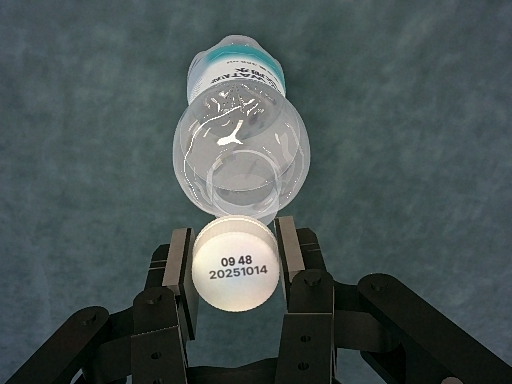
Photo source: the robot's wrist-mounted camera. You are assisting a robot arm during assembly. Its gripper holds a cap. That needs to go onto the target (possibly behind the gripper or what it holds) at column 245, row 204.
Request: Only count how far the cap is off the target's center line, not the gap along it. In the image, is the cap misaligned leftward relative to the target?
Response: Yes

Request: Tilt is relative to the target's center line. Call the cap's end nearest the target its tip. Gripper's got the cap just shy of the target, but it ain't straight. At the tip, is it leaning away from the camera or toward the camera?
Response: Away

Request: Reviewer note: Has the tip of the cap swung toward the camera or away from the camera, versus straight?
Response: The tip has swung 10° away from the camera.

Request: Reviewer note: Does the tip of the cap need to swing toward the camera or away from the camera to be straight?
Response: The tip needs to swing 10° toward the camera.

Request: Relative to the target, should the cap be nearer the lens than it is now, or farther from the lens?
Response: Nearer

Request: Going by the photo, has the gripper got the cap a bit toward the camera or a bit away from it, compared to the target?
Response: A bit away from the camera, 10.5 mm.
